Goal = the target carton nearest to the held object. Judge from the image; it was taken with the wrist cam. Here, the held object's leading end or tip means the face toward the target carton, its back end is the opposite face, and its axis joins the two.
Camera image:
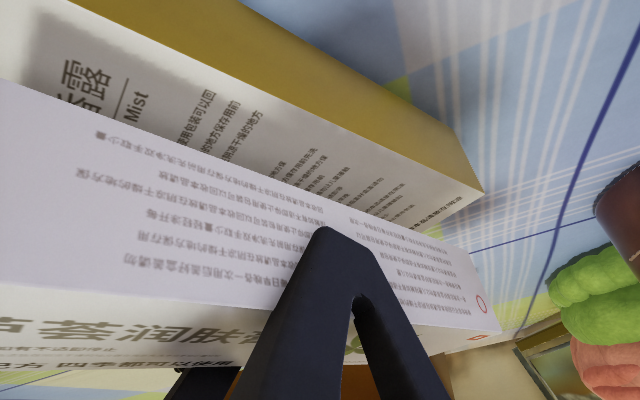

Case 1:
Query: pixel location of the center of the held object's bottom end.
(282, 234)
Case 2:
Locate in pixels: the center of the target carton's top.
(263, 189)
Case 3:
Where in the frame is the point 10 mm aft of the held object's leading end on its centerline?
(286, 271)
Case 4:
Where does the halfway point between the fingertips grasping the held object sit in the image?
(296, 275)
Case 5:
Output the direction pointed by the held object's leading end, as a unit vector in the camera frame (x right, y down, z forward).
[-0.16, -0.82, 0.56]
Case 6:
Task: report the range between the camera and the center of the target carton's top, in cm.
10.3 cm
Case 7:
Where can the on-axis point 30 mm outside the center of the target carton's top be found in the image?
(270, 290)
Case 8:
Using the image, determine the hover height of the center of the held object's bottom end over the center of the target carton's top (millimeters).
17.3 mm
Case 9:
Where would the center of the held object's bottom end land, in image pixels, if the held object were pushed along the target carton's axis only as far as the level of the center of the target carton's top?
(276, 180)
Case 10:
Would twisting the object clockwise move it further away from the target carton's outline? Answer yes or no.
Yes
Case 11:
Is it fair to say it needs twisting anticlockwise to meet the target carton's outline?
Yes
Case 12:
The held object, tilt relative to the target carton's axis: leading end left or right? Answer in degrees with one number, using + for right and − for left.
-1
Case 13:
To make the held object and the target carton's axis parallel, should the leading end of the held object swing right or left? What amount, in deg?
right, 1 degree
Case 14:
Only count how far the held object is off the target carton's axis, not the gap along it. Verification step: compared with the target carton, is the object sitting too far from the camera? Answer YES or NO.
NO
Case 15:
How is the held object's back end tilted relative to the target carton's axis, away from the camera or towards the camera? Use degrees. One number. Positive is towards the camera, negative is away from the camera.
0
